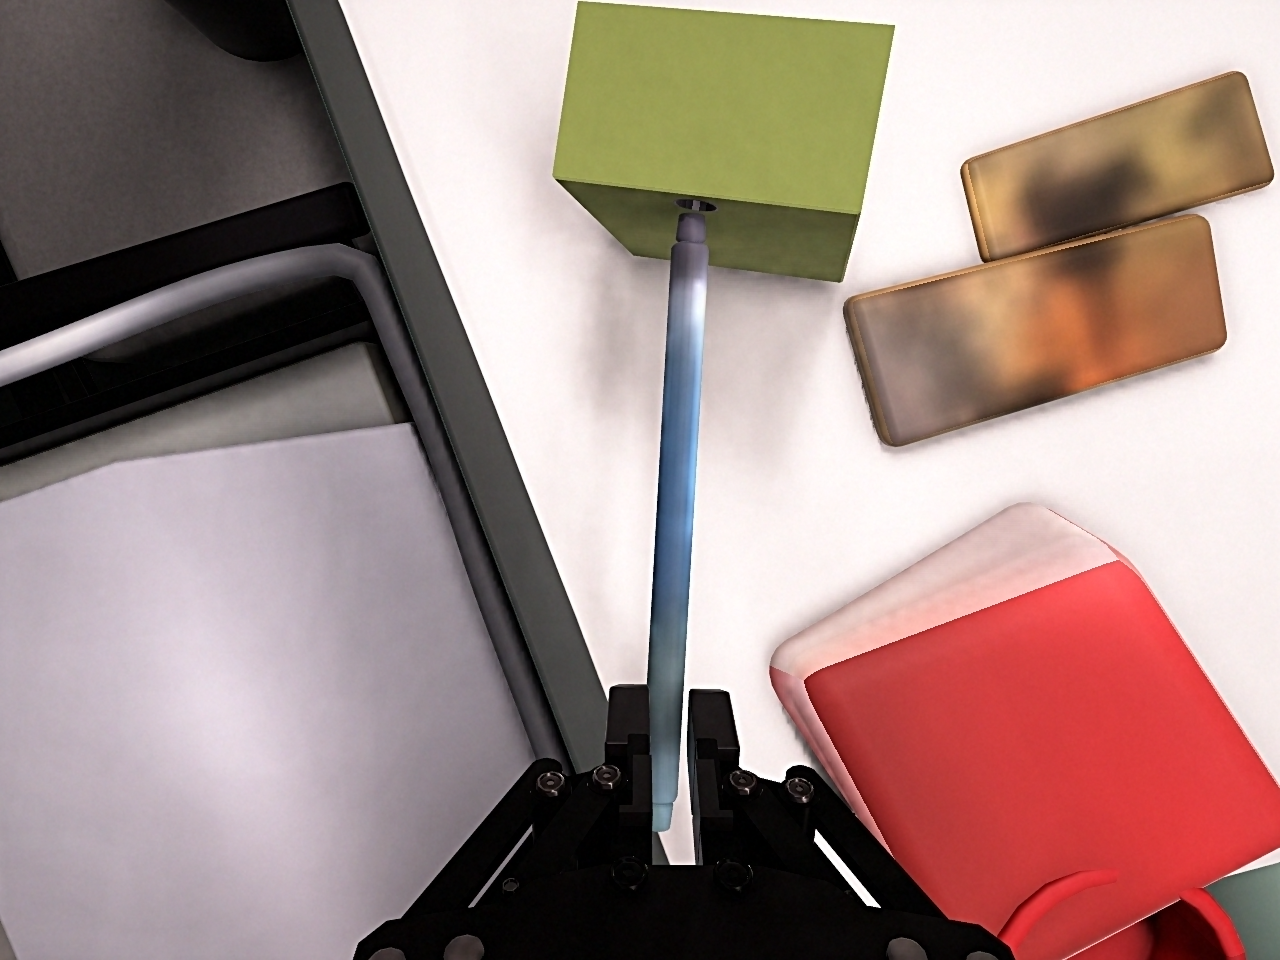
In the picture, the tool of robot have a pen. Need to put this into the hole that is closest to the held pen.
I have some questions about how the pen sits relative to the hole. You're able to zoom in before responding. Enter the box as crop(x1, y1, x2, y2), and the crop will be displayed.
crop(610, 190, 780, 360)
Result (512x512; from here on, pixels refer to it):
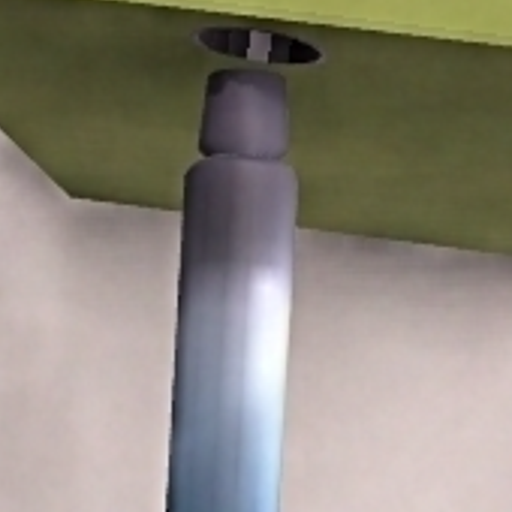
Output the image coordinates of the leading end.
[247, 79]
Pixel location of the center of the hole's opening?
[259, 46]
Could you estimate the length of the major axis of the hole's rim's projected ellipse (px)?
123
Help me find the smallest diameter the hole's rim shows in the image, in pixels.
29
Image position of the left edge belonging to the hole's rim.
[198, 36]
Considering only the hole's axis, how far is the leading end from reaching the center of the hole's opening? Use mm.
2.3 mm
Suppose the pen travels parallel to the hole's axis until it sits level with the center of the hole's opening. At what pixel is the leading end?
[252, 46]
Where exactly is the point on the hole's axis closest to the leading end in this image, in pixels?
[254, 79]
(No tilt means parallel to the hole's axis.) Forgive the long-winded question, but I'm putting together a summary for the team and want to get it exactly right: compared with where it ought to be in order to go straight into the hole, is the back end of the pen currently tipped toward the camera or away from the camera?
Toward
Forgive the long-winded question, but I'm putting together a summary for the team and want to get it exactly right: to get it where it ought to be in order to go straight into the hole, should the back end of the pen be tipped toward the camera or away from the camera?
Away
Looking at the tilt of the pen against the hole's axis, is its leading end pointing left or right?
Left
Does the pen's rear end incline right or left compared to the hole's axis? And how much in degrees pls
6.1° right
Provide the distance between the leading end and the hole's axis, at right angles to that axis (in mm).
0.6
